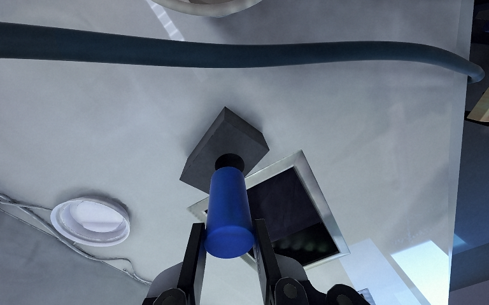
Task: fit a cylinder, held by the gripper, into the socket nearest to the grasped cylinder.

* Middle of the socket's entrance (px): x=229, y=166
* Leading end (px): x=227, y=180
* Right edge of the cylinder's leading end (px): x=244, y=179
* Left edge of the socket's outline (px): x=214, y=166
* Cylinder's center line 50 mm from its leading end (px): x=229, y=227
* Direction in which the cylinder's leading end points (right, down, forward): [-0.10, -0.46, 0.88]
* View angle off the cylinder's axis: 36 degrees
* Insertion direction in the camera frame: [-0.08, -0.49, 0.87]
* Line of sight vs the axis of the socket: 34 degrees
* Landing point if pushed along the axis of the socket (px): x=227, y=164

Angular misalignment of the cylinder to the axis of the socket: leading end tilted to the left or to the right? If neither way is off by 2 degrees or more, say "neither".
neither

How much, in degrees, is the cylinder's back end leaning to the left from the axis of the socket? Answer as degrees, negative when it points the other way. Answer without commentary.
-1

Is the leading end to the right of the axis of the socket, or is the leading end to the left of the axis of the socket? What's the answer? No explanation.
Left

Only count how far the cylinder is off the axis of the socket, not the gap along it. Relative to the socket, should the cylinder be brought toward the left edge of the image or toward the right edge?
It should be brought toward the right edge.

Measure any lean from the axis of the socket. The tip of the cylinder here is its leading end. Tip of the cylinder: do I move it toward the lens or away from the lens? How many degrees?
Toward the lens, 2°
